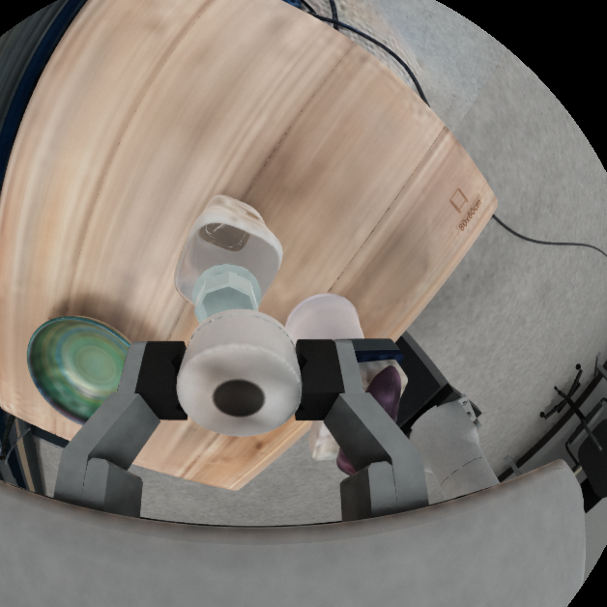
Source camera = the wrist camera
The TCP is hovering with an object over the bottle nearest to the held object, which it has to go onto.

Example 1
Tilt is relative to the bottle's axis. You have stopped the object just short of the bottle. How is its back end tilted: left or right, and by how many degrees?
Left, 4°

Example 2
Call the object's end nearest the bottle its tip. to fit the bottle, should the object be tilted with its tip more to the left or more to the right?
left

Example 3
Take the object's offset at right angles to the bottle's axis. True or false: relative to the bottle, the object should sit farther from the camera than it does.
True

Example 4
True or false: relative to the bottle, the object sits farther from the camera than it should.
False
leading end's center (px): (241, 357)
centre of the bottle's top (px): (226, 312)
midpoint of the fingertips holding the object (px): (240, 348)
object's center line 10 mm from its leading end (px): (239, 379)
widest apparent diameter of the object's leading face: 108 px
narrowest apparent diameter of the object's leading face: 87 px
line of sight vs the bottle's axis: 28°
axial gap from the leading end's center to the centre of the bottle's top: 34.4 mm
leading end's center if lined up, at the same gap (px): (226, 367)
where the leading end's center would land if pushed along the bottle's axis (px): (237, 304)
